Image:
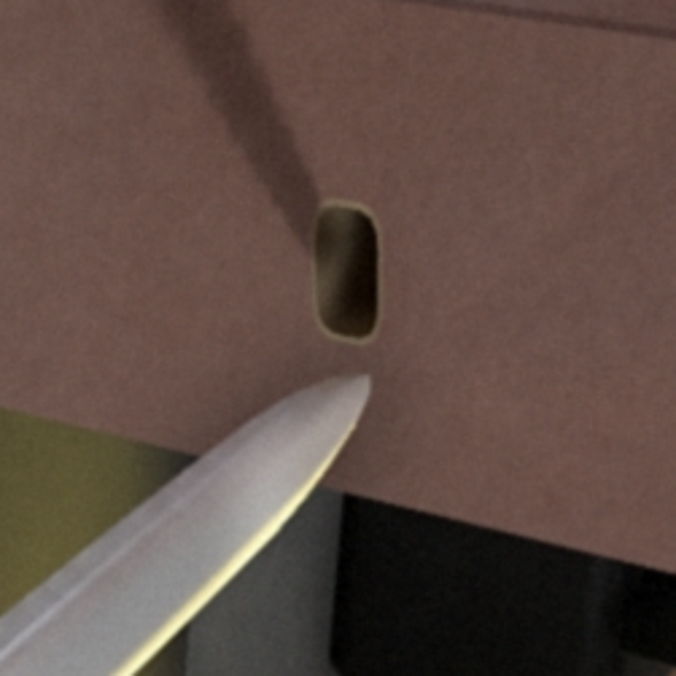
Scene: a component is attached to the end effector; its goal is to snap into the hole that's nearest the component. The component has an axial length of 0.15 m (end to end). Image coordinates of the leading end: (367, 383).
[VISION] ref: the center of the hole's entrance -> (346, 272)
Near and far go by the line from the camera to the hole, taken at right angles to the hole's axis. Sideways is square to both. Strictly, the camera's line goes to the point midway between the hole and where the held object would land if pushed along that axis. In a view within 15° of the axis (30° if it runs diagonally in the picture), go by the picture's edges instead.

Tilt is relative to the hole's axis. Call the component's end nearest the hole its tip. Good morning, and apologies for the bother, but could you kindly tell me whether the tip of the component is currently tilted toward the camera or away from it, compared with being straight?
Away
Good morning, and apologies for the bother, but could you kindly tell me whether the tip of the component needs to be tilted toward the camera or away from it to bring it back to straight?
Toward
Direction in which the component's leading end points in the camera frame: [0.40, -0.28, 0.87]
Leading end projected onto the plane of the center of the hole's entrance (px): (391, 363)
